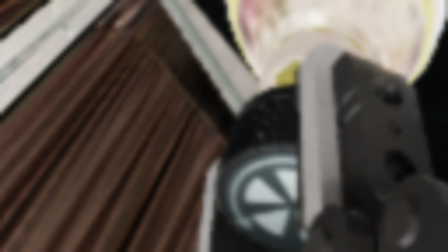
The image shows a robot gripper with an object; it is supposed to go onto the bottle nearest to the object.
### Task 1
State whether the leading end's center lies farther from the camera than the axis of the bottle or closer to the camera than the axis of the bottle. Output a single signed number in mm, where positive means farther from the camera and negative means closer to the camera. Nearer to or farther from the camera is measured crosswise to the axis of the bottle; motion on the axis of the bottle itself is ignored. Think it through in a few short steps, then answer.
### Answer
Leading end at (306, 142), bottle at (313, 103)
Gap along the axis ≈ 10.5 mm
Pushed straight on, it lands at (313, 113)
Its miss has a component of 9.3 px farther from the camera
Scale that way ≈ 3.78 px/mm
Offset = 9.3 / 3.78 = 2.5 mm
Final answer: 2.5

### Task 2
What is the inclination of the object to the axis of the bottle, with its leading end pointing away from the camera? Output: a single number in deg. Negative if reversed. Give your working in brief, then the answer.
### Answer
Leading end at (306, 142)
10 mm back along its center line: (298, 180)
If it were straight, that would be at (299, 174)
The difference has a component of 6.4 px farther from the camera
At about 4.14 px/mm, that's 6.4 / 4.14 = 1.5 mm
Its rear end leans asin(1.5 / 10) = 9° that way, so its leading end points closer to the camera
Final answer: -9

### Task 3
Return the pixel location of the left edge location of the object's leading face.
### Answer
(234, 125)

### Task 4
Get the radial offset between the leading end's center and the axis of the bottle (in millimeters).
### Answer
2.5 mm
